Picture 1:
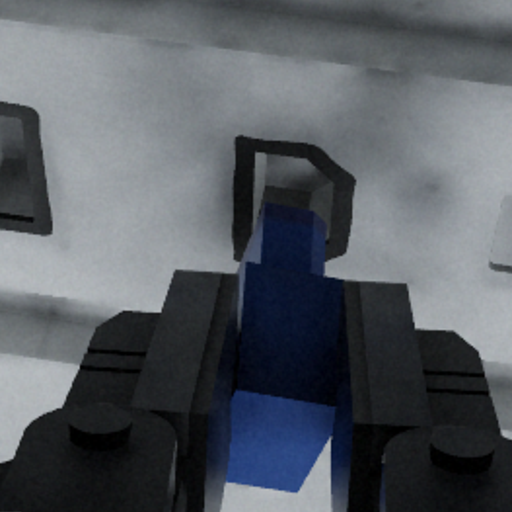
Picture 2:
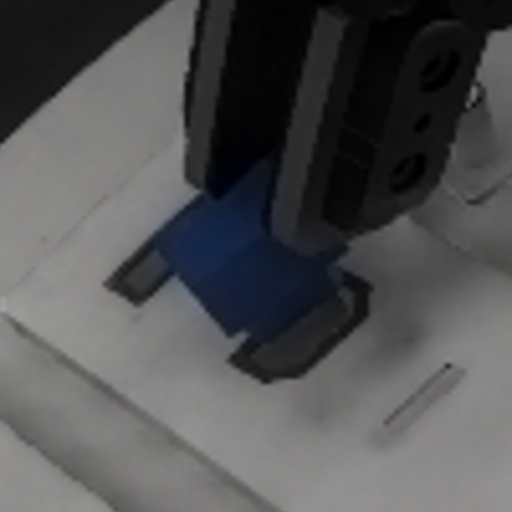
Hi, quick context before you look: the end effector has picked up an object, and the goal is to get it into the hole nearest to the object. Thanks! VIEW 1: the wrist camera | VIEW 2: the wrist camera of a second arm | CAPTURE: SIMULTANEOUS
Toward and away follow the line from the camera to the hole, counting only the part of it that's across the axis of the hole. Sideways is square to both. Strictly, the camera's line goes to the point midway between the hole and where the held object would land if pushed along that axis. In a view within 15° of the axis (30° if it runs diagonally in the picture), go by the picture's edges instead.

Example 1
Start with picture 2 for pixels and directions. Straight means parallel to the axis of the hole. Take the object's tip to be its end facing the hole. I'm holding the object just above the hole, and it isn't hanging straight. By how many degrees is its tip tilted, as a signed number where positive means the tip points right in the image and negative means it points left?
3°
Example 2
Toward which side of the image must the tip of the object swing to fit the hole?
Left
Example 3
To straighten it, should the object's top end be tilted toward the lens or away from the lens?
Away from the lens, 7 degrees.
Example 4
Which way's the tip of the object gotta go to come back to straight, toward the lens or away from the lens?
Toward
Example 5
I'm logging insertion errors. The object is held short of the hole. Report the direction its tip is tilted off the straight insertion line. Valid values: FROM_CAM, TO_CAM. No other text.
FROM_CAM
